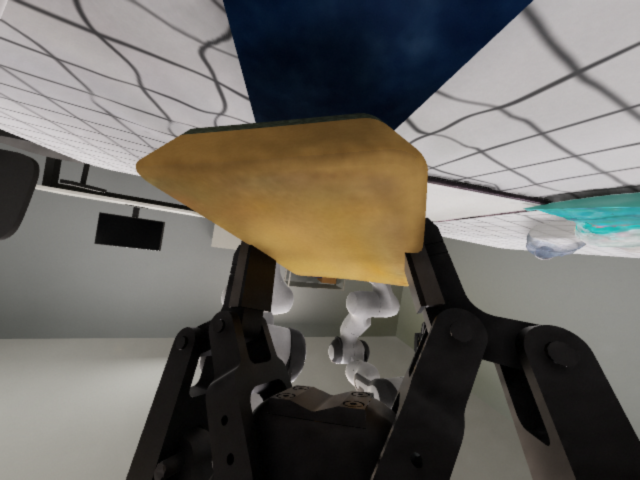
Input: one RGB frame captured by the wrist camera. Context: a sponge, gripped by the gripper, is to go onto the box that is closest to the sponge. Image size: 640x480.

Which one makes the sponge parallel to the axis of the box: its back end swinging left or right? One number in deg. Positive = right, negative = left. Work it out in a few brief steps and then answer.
Leading end at (321, 203)
30 mm back along its center line: (310, 257)
If it were straight, that would be at (312, 260)
The difference has a component of 3.3 px left
At about 2.03 px/mm, that's 3.3 / 2.03 = 1.6 mm
Its back end leans asin(1.6 / 30) = 3° that way, so its leading end points right
Answer: 3
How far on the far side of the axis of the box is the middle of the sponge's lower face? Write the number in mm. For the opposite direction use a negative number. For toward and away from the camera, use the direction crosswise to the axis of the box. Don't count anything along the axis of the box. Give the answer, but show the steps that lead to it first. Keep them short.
Leading end at (321, 203), box at (316, 137)
Gap along the axis ≈ 26.5 mm
Pushed straight on, it lands at (328, 153)
Its miss has a component of 13.6 px away from the camera
Scale that way ≈ 0.97 px/mm
Offset = 13.6 / 0.97 = 14.0 mm
Answer: 14.0
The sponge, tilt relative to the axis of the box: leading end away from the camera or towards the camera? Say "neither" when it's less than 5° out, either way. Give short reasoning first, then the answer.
If it were straight, the sponge would be seen about 79° from end-on
It's seen about 58° from end-on
Its back end leans 79 - 58 = 21° towards the camera, so its leading end points away from the camera
Answer: Away
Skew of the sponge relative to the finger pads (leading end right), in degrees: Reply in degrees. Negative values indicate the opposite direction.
10
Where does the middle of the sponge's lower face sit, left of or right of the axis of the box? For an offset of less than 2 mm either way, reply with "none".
Right
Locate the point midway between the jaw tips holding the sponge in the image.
(324, 229)
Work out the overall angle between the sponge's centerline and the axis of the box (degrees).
22°
